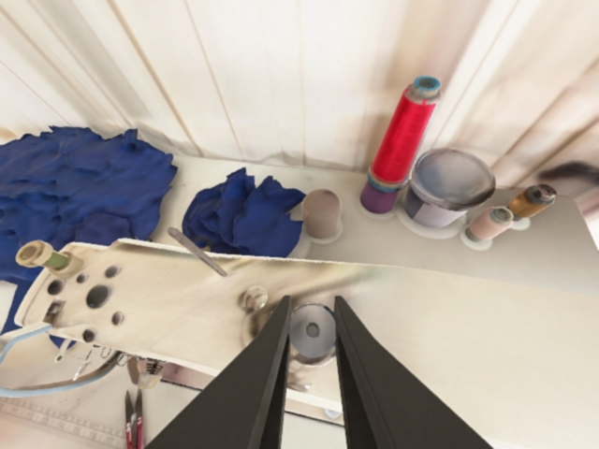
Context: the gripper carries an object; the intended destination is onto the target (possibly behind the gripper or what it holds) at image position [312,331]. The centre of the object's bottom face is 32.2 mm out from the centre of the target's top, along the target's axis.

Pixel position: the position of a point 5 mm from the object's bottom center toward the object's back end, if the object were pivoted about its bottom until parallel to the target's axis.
(312, 326)
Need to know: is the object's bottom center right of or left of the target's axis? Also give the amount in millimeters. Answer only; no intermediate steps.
Left, 0.3 mm
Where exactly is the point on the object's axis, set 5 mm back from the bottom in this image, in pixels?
(312, 329)
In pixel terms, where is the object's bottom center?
(312, 327)
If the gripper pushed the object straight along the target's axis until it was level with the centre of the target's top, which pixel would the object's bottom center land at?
(312, 331)
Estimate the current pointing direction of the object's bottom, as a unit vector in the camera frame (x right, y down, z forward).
[0.03, 0.29, 0.96]
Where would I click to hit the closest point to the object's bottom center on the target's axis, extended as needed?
(312, 326)
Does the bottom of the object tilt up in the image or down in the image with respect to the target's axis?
Up
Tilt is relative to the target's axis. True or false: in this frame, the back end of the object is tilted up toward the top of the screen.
False
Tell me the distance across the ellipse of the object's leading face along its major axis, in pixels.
49 px
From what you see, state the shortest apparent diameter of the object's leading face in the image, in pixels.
44 px
